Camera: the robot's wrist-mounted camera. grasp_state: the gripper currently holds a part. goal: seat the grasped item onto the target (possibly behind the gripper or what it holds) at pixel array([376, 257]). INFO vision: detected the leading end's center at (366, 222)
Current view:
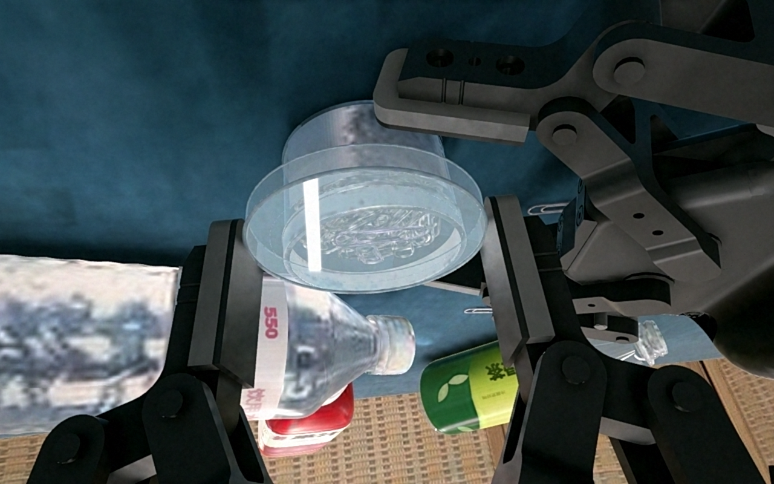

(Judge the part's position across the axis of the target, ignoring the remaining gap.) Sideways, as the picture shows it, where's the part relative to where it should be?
Too far left

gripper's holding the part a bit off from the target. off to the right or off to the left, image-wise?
to the left

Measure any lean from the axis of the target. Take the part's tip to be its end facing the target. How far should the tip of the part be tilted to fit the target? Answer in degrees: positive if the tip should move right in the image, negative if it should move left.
-3°

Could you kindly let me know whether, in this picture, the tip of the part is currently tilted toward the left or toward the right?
The tip is tilted toward the right.

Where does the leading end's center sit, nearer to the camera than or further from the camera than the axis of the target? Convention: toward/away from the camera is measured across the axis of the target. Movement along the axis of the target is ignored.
Nearer

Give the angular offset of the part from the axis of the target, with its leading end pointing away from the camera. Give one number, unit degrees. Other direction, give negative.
+1

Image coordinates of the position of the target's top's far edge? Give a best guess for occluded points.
(380, 293)

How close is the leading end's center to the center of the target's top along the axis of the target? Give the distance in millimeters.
2.0 mm

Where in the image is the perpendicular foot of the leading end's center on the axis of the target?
(377, 263)

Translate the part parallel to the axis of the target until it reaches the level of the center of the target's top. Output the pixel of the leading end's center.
(365, 216)

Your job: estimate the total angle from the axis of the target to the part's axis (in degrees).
3
